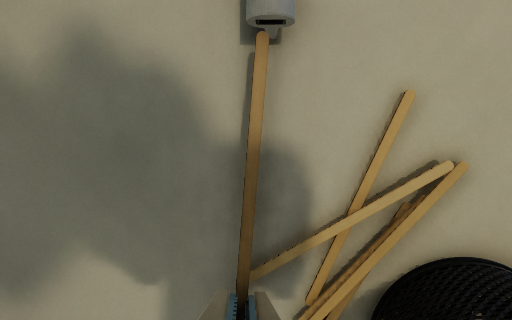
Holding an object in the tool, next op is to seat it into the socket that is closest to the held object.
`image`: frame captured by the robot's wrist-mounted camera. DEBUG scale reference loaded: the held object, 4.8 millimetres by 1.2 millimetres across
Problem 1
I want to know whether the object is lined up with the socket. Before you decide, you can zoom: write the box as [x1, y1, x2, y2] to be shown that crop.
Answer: [220, 0, 330, 110]
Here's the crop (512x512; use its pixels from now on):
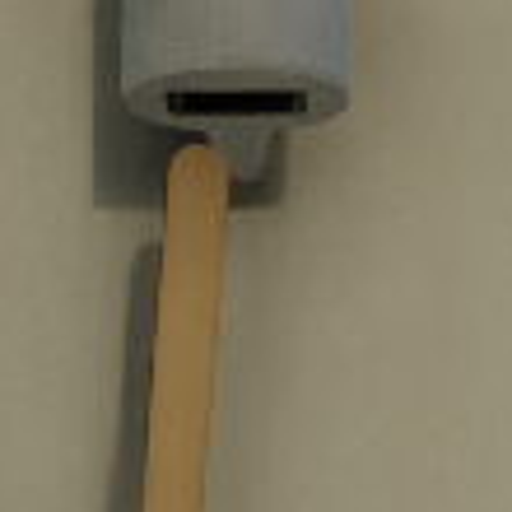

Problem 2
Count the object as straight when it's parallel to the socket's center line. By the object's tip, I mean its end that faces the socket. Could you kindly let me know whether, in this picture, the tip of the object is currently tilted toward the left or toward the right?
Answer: The tip is tilted toward the right.

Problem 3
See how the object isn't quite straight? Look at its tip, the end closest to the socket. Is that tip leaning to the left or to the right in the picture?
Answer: Right

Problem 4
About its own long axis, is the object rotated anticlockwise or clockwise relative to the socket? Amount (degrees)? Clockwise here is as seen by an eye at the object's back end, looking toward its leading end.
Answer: Can't tell exactly from this view: somewhere between 32.0° clockwise and 3.0° anticlockwise. I'd look again from closer, or from another side.

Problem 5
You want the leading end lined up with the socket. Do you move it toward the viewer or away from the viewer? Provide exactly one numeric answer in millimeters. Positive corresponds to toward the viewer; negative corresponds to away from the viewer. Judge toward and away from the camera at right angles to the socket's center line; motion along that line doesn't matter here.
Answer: 0.6
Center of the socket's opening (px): [236, 102]
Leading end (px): [200, 146]
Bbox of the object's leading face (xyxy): [169, 139, 231, 153]
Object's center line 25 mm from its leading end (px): [173, 479]
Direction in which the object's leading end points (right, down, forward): [0.08, -0.99, -0.09]
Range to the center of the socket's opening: 11.5 cm

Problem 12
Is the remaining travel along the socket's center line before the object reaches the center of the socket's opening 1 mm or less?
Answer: No
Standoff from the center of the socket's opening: 3.0 mm
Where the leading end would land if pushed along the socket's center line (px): [201, 105]
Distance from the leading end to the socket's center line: 2.7 mm
